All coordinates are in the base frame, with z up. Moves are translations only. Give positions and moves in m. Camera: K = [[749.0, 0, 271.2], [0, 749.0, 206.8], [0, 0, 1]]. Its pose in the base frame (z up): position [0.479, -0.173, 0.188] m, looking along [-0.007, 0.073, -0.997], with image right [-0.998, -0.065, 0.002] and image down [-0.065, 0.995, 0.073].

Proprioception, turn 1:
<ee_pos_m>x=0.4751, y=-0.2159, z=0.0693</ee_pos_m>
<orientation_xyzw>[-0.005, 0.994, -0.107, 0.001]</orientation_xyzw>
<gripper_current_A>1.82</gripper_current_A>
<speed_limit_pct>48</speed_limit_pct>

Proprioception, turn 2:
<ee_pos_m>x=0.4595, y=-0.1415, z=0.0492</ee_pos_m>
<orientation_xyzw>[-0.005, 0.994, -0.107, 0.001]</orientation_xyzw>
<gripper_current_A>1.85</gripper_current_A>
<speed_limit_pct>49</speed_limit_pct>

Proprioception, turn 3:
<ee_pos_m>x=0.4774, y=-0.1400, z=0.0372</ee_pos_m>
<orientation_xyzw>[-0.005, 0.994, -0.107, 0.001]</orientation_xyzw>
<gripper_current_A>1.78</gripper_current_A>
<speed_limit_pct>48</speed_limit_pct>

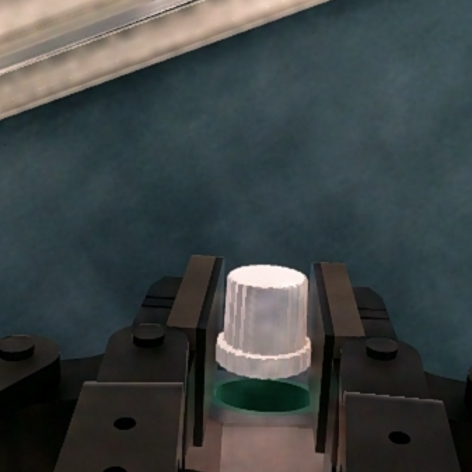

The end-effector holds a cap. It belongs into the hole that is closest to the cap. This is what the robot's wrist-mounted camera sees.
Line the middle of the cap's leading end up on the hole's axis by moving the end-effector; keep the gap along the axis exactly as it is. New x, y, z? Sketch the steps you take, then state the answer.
Now at x=0.4774, y=-0.1400, z=0.0372
Move by x=-0.0006, y=0.0000, z=-0.0054
x: 0.4774 - 0.0006 = 0.4768
y: -0.1400 + 0.0000 = -0.1400
z: 0.0372 - 0.0054 = 0.0318
Final answer: x=0.4768, y=-0.1400, z=0.0318

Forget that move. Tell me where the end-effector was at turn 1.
x=0.4751, y=-0.2159, z=0.0693

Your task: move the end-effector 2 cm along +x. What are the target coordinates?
x=0.4974, y=-0.1400, z=0.0372

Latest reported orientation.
[-0.005, 0.994, -0.107, 0.001]
